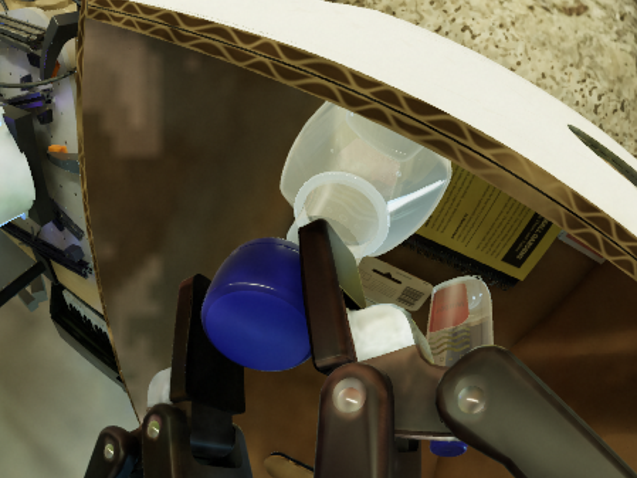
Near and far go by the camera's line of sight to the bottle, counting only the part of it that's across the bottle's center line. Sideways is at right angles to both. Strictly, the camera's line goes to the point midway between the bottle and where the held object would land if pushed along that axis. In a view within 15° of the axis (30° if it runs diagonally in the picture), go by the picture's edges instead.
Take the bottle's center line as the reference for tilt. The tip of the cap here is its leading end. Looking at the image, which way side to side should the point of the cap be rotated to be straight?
Right
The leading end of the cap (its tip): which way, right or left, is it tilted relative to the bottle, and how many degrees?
Left, 9°
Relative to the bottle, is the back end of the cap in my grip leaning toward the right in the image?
Yes
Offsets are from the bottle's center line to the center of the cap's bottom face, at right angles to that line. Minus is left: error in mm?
-6.7 mm
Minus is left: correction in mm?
6.7 mm
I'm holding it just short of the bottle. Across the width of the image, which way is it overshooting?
To the left.
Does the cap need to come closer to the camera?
Yes.
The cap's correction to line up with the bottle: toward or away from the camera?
Toward
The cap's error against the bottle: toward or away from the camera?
Away
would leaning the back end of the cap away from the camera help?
yes
